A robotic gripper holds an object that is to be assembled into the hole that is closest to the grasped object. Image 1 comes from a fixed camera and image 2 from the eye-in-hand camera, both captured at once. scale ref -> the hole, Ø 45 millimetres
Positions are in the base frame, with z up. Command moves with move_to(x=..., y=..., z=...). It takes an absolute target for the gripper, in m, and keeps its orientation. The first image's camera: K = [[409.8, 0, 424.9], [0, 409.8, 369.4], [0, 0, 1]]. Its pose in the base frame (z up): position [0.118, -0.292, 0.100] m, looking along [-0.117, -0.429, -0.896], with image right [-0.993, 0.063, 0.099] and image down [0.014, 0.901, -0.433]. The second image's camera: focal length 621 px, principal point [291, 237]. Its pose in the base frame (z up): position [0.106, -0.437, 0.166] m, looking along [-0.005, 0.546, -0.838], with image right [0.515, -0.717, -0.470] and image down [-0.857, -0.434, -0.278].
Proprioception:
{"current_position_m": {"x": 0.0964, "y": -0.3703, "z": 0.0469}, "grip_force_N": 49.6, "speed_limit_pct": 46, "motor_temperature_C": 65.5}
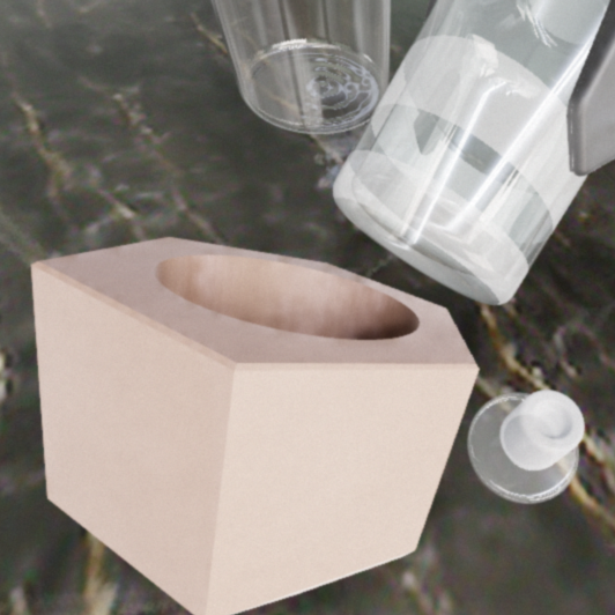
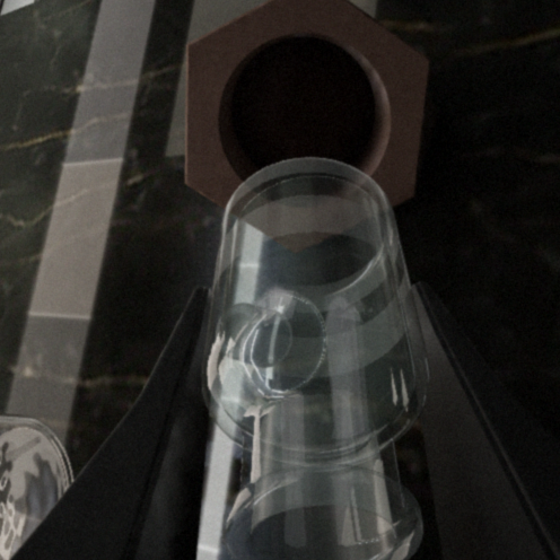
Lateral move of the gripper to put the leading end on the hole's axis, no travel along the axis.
move_to(x=0.1166, y=-0.3630, z=0.0599)
